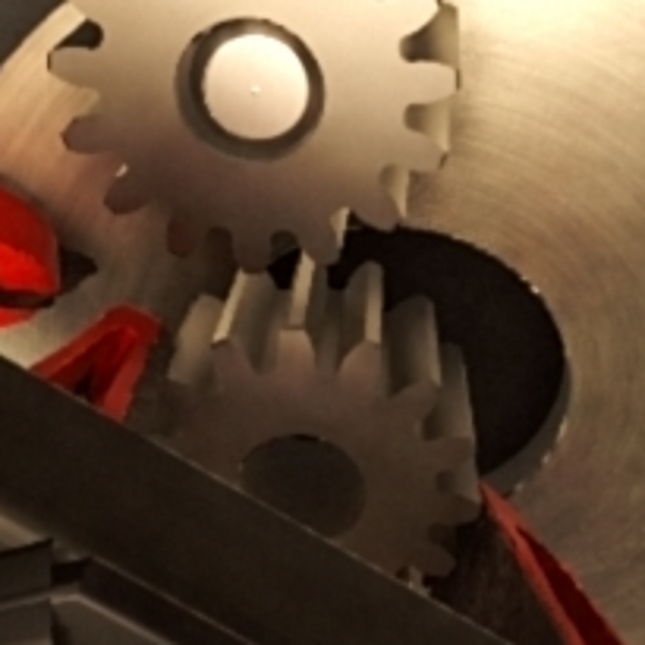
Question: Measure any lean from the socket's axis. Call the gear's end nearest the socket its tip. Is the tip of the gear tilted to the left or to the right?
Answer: The tip is tilted to the left.
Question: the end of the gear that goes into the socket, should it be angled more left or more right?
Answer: right
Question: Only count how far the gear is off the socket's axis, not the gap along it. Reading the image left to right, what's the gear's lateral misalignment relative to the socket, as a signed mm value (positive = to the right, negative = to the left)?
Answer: -10 mm
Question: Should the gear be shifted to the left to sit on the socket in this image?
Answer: No
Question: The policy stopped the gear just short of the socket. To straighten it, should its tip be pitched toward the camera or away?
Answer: Its tip should be pitched toward the camera.
